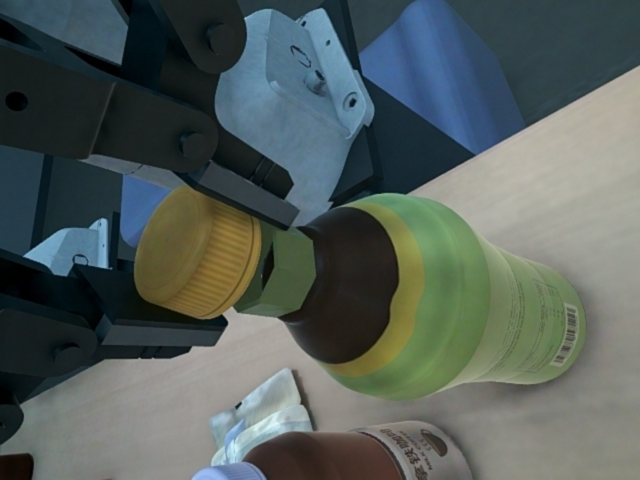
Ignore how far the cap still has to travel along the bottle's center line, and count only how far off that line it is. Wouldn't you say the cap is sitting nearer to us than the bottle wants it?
No
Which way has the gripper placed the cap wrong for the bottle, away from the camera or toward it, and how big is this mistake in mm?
Away from the camera, 2.8 mm.
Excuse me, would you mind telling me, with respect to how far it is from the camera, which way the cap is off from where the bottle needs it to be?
Too far from the camera
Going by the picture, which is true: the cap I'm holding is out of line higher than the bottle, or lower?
lower
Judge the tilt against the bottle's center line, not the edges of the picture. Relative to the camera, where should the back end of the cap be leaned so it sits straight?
Away from the camera
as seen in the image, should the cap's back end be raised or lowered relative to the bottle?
it should be lowered.
